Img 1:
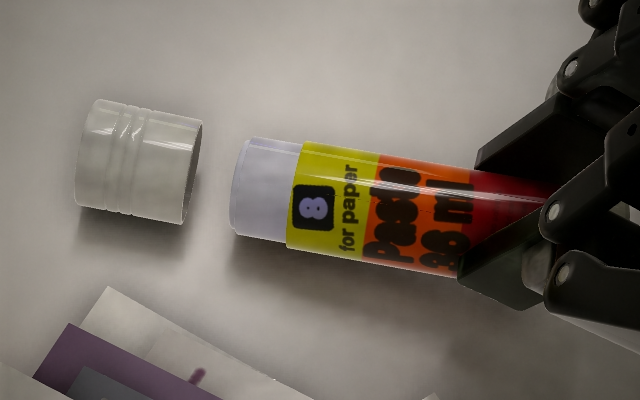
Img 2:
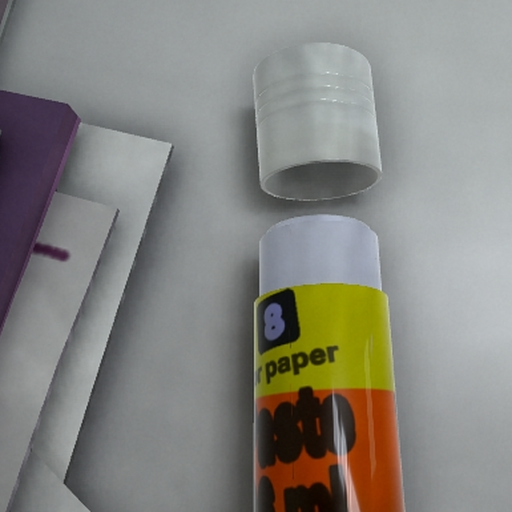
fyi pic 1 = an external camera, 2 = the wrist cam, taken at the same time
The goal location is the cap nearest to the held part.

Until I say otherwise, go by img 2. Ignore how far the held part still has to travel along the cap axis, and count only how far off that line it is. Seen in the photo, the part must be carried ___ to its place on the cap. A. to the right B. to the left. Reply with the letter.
A
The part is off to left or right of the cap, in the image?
Left
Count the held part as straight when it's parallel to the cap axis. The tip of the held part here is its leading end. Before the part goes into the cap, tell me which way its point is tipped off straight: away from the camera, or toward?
Away
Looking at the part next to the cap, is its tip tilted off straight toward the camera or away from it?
Its tip is tilted off away from the camera.
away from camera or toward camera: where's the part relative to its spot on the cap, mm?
toward camera, 2 mm
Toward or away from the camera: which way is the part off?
Toward the camera
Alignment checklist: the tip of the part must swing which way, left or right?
left
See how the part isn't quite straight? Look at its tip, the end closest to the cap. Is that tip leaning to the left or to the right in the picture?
Right
